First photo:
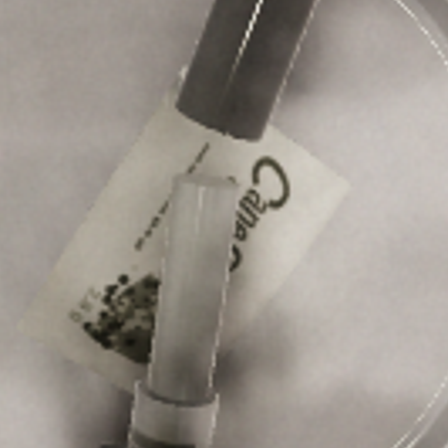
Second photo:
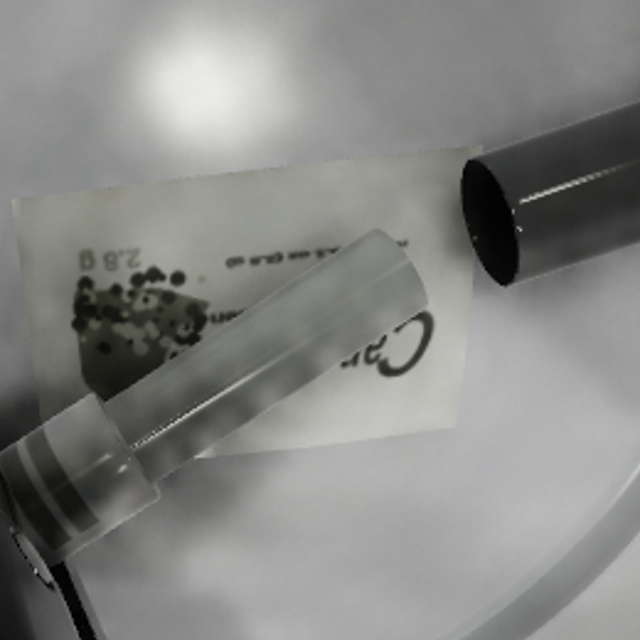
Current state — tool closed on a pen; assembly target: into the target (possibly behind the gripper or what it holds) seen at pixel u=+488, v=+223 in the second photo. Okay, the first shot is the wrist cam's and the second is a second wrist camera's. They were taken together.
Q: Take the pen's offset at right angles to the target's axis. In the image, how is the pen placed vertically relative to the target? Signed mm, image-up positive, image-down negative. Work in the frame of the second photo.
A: -2 mm
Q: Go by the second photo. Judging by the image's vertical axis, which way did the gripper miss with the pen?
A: Down
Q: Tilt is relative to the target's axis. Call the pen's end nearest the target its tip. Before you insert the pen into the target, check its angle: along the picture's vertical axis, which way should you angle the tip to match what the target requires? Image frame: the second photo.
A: Down
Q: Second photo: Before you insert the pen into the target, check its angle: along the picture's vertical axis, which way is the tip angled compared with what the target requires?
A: Up
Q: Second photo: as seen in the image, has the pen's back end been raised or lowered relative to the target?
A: it's been lowered.
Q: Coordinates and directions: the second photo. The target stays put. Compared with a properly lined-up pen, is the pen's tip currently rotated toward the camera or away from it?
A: The tip is rotated 4° away from the camera.
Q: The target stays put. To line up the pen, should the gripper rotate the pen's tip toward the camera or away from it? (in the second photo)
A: Rotate the tip 4° toward the camera.
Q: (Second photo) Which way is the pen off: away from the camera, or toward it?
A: away
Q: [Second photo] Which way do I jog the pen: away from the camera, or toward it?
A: toward
